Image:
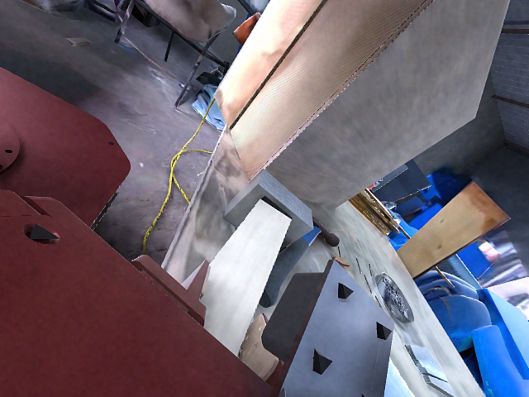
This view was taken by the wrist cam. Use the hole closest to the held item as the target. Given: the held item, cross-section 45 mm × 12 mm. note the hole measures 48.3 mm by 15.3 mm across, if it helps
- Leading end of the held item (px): (273, 212)
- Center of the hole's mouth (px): (275, 210)
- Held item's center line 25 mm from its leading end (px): (267, 224)
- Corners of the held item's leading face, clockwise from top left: (260, 198), (291, 219), (286, 225), (256, 205)
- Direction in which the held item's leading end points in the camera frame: [0.34, -0.46, 0.82]
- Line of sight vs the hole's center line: 38°
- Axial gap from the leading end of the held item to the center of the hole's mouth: 9.5 mm
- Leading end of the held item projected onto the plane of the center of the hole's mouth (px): (274, 207)
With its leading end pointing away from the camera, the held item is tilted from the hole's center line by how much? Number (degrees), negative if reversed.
4
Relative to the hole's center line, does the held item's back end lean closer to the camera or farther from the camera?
Closer
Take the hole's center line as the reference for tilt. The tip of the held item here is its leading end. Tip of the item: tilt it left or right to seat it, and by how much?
Left by 13°
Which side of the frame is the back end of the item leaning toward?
Left
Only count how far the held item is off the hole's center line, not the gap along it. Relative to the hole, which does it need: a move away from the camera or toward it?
away
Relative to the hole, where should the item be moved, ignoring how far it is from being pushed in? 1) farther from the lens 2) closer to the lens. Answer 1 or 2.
1
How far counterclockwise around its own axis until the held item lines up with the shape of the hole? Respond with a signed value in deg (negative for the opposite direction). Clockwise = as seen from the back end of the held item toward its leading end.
-15
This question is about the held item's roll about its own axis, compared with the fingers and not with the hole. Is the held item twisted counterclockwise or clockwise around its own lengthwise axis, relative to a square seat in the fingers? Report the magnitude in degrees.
16° counterclockwise
